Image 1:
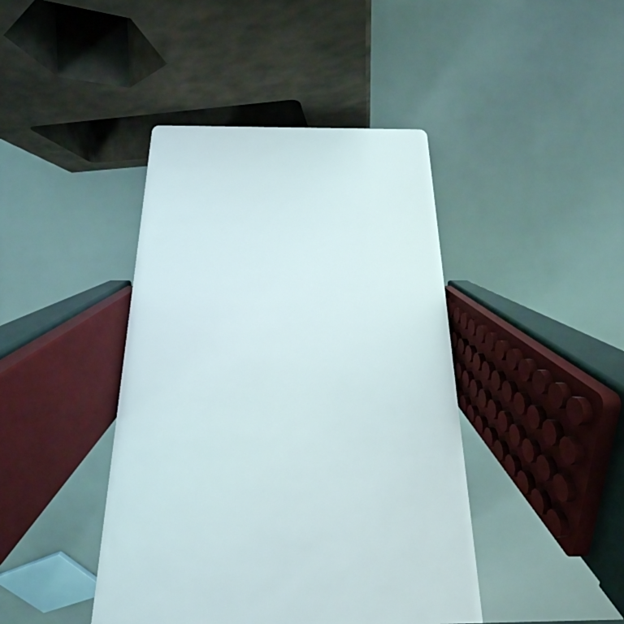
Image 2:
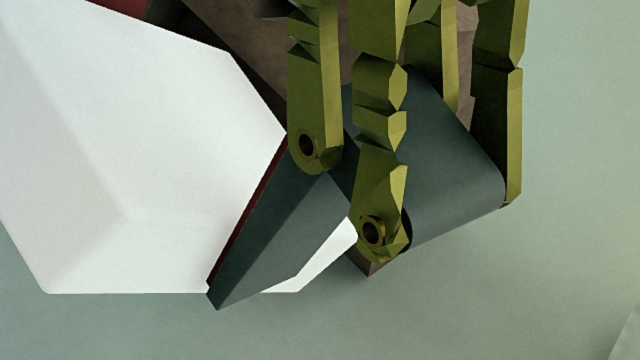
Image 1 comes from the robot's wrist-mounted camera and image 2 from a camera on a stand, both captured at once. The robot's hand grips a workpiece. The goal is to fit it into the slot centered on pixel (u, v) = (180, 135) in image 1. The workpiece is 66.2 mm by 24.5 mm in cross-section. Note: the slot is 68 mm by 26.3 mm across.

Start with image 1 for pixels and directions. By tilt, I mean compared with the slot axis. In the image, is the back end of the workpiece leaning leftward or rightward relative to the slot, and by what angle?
Leftward, 4°
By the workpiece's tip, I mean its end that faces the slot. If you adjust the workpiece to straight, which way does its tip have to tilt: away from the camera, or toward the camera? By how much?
Toward the camera, 17 degrees
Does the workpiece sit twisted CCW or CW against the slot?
It sits twisted 10° CW.
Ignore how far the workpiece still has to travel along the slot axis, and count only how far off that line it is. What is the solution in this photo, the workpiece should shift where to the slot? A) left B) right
A
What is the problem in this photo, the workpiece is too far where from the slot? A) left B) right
B
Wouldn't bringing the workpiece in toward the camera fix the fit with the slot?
No
